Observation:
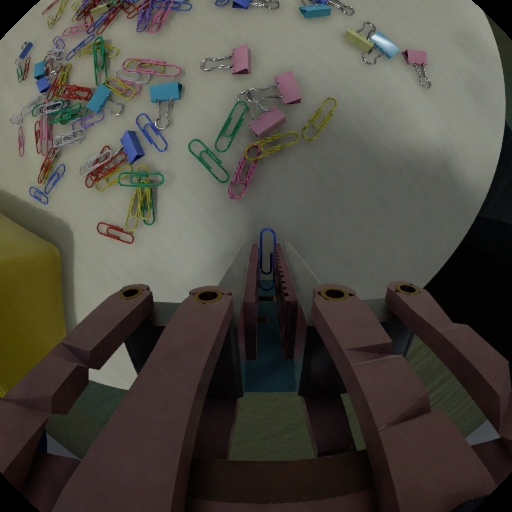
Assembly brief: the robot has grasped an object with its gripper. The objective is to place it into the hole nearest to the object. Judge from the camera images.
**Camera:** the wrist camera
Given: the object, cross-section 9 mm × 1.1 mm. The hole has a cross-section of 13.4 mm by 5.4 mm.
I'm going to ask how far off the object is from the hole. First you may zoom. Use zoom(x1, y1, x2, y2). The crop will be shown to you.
zoom(210, 220, 310, 320)
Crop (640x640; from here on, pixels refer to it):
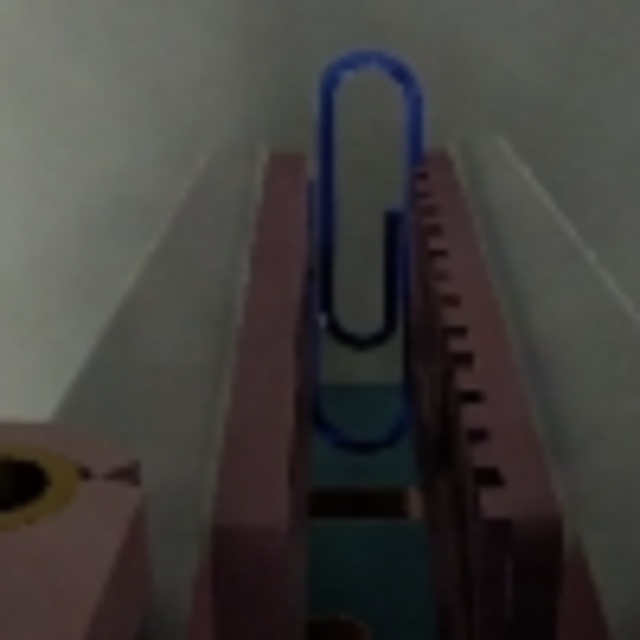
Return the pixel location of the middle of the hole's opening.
(331, 502)
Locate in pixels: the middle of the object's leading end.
(360, 451)
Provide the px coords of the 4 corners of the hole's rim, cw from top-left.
(250, 487), (412, 487), (415, 517), (246, 517)
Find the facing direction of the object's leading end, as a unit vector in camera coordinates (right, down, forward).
[0.02, 0.90, 0.44]
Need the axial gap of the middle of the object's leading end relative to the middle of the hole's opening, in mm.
4.6 mm
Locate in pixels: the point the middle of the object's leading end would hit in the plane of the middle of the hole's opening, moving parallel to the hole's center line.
(360, 502)
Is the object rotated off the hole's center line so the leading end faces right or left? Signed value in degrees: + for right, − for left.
0
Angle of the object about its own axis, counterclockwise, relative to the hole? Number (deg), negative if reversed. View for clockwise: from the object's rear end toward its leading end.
-7
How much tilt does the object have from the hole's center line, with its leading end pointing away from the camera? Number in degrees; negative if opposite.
+10
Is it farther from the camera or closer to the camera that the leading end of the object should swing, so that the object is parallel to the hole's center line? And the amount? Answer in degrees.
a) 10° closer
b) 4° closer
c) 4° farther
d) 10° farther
a
